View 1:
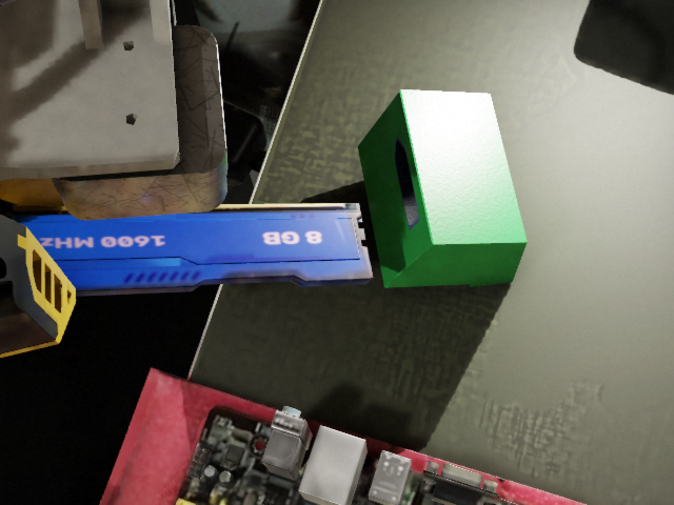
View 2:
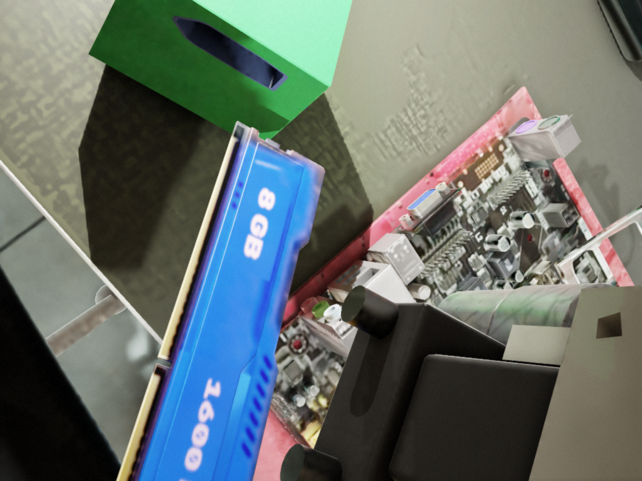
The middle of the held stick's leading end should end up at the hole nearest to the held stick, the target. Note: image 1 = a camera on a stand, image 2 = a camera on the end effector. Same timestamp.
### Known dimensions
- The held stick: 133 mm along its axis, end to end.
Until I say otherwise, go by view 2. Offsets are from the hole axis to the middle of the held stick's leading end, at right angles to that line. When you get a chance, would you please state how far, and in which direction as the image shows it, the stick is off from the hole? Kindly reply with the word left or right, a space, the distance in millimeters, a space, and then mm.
right 24.6 mm

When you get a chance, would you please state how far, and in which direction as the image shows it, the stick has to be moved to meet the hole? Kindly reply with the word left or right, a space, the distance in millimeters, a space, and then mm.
left 24.6 mm

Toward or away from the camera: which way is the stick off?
Away from the camera
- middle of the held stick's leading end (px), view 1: (365, 241)
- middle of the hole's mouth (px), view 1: (405, 181)
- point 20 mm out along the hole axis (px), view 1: (360, 180)
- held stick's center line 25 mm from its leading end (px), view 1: (305, 243)
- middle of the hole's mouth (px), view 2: (229, 52)
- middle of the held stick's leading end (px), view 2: (280, 146)
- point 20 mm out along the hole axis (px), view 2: (212, 98)
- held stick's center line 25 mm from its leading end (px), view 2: (262, 211)
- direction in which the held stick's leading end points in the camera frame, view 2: [0.19, -0.86, 0.48]
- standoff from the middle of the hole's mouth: 22.3 mm
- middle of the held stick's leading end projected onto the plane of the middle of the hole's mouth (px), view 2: (295, 95)
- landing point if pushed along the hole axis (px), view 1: (416, 240)
